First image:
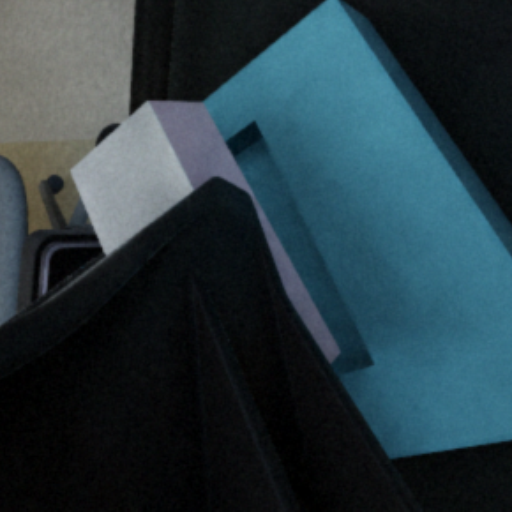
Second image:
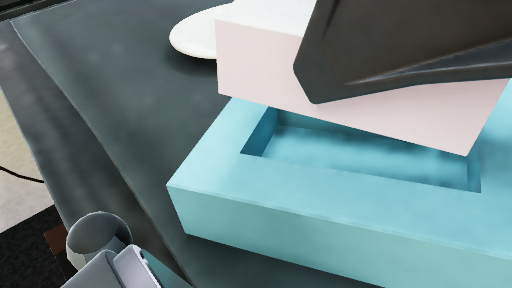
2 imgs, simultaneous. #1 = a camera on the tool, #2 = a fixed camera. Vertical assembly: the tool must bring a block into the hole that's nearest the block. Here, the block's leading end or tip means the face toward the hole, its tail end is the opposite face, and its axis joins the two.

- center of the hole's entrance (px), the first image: [258, 253]
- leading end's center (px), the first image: [217, 242]
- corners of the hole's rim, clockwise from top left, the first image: [177, 176], [254, 120], [374, 365], [261, 397]
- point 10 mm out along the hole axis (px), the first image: [238, 255]
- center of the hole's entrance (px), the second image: [357, 134]
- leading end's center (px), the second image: [344, 90]
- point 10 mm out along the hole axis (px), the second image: [358, 109]
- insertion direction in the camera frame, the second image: [0.13, 0.77, 0.63]
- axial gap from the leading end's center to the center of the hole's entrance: 16.8 mm
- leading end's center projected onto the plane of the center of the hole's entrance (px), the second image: [343, 132]
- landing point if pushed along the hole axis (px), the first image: [251, 238]

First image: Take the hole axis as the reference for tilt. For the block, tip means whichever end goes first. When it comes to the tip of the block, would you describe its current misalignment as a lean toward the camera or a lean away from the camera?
Away

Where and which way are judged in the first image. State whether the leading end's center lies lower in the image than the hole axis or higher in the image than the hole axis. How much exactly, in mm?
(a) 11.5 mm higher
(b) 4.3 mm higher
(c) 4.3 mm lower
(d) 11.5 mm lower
b

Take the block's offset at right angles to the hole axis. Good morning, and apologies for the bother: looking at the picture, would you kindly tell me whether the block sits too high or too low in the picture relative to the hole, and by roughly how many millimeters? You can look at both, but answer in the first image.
Too high, by 4.3 mm

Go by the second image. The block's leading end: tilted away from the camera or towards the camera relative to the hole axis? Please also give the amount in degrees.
away, 1°
